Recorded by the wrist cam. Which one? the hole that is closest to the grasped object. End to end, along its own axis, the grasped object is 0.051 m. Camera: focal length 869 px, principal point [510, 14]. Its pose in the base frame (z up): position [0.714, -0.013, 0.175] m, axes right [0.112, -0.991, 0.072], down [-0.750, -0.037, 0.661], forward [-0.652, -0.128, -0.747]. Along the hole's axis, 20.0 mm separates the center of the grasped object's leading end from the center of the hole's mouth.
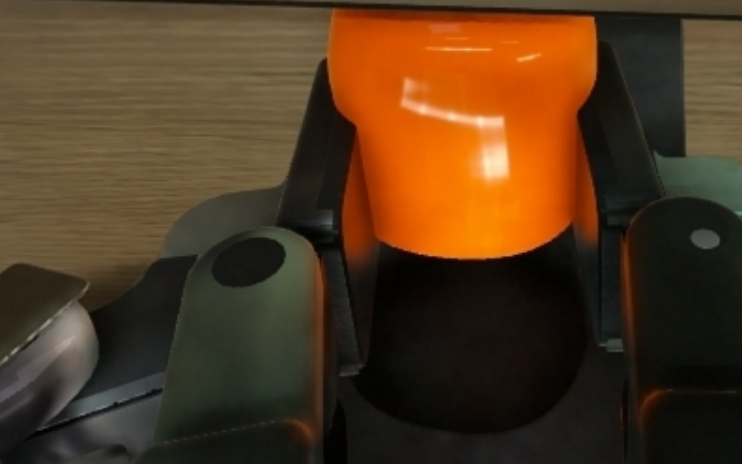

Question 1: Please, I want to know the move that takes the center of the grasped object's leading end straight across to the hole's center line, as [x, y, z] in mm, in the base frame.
[-0.3, 2.3, 7.9]

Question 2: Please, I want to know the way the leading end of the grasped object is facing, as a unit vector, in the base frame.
[-0.97, -0.14, 0.20]

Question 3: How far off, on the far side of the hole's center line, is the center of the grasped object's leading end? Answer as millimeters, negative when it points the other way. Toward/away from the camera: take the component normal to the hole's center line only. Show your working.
Leading end at [472, 183], hole at [467, 312]
Gap along the axis ≈ 20.0 mm
Pushed straight in, it lands at [480, 264]
Its miss has a component of 46.2 px away from the camera
Scale that way ≈ 5.95 px/mm
Offset = 46.2 / 5.95 = 7.8 mm
So: 7.8

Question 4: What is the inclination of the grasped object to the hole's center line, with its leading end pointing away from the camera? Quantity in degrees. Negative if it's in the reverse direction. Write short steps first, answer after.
If it were straight, the grasped object would be seen about 38° from end-on
It's seen about 49° from end-on
Its rear end leans 49 - 38 = 11° away from the camera, so its leading end points towards the camera
So: -11

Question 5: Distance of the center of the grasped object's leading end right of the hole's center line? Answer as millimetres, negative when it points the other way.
2.7

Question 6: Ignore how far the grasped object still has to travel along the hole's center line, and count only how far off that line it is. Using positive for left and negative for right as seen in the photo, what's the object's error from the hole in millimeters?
-2.7 mm
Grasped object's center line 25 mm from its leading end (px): [458, 29]
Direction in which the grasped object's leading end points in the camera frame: [0.05, 0.86, 0.50]
